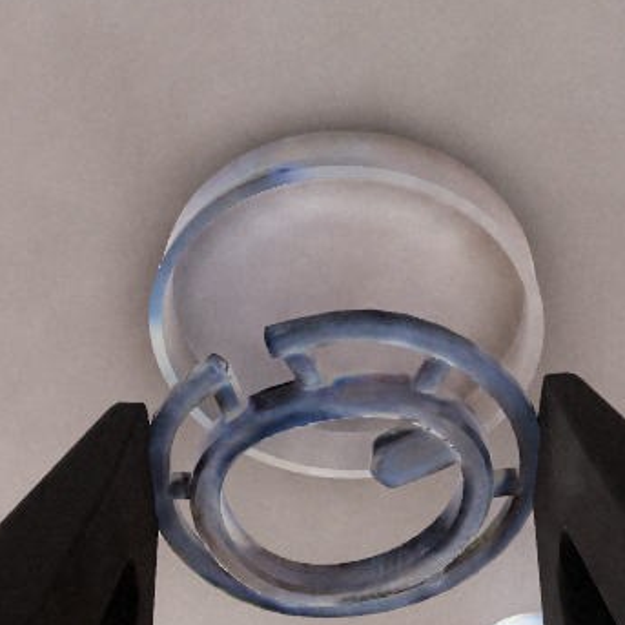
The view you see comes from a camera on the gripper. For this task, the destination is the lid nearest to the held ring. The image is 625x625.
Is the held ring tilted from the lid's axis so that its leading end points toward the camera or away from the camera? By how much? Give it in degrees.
1.4° away
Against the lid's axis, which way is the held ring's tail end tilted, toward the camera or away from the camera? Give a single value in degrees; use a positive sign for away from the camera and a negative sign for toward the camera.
-1.4
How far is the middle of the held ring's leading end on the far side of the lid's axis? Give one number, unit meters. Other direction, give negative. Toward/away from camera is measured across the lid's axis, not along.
-0.0069
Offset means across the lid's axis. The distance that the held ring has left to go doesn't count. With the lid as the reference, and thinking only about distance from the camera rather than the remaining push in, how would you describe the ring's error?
Closer to the camera than the target
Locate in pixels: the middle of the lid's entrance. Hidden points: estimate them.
[345, 337]
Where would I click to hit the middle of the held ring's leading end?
[336, 470]
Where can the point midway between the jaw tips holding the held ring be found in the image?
[343, 438]
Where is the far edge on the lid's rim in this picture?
[337, 470]
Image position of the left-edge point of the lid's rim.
[160, 324]
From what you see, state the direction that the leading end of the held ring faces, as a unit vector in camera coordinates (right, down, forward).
[-0.01, -0.42, 0.91]
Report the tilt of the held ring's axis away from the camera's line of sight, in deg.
43.0
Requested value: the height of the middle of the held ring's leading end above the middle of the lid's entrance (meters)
0.0301
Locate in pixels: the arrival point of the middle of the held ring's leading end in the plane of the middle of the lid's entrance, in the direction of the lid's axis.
[347, 290]
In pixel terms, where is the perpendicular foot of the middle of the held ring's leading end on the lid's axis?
[334, 519]
